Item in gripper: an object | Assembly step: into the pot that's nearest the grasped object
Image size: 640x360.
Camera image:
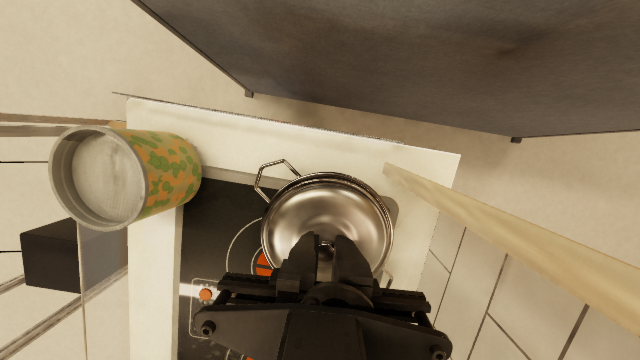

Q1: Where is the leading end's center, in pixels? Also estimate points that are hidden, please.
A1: [325, 239]
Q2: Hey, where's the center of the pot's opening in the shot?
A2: [326, 238]
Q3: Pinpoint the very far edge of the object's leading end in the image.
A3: [326, 291]
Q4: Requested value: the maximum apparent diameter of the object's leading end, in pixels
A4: 126 px
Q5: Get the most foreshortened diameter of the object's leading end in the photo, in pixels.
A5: 112 px
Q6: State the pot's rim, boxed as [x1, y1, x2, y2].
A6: [264, 177, 389, 292]
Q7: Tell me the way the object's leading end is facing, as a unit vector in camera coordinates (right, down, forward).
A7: [0.04, -0.26, 0.96]
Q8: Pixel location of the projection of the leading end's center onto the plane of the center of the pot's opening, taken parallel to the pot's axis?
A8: [325, 236]
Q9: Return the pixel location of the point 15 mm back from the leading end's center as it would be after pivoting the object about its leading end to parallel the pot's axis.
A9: [325, 249]
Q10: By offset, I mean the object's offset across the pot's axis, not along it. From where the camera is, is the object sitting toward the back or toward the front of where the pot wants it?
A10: front
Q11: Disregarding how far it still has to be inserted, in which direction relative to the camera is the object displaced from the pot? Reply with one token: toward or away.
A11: toward
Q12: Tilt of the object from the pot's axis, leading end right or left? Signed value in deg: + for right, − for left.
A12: 1
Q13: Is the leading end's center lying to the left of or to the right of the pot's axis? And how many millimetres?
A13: Left, 1 mm
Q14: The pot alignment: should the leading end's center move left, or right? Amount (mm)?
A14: Right, 1 mm
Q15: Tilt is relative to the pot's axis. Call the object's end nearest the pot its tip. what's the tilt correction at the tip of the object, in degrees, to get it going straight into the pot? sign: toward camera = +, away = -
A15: -3°
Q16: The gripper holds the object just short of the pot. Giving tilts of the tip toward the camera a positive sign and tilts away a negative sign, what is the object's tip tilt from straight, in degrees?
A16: +3°
